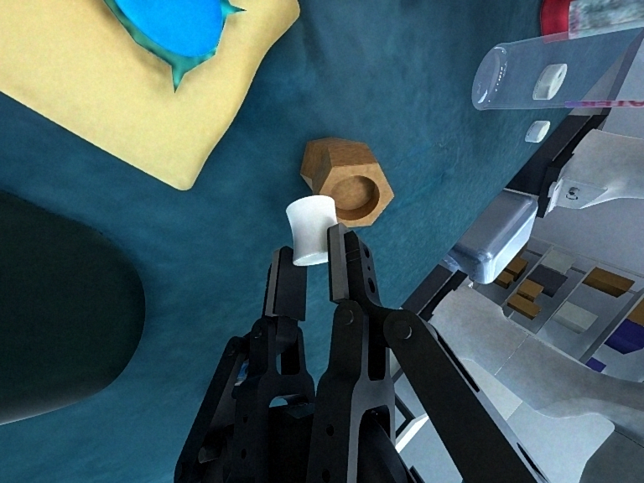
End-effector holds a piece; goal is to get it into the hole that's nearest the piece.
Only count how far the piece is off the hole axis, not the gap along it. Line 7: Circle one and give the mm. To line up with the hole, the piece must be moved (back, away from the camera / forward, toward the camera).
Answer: Back, away from the camera, 6 mm
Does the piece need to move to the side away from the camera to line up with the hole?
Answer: Yes
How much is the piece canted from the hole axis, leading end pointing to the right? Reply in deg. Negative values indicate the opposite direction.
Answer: -4
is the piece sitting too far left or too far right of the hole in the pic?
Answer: too far left
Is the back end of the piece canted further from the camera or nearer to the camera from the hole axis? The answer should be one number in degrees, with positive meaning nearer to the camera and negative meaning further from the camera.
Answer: -34
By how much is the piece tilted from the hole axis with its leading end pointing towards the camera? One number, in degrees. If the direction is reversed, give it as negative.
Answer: 34
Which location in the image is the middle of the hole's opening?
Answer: (353, 199)
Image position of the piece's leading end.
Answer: (310, 207)
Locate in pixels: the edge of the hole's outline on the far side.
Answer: (355, 220)
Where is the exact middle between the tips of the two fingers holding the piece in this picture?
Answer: (315, 254)
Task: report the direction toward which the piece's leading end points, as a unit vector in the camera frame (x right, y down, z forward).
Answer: [-0.21, -0.95, 0.25]
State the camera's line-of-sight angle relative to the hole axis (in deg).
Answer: 33
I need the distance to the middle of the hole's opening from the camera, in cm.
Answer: 13.6 cm
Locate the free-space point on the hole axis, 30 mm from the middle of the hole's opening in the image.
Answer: (363, 230)
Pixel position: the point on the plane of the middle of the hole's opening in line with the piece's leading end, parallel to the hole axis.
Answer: (310, 199)
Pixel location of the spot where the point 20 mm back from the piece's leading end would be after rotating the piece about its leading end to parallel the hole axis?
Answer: (311, 229)
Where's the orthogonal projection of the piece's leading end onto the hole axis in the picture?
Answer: (356, 207)
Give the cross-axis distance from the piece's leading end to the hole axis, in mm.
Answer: 27
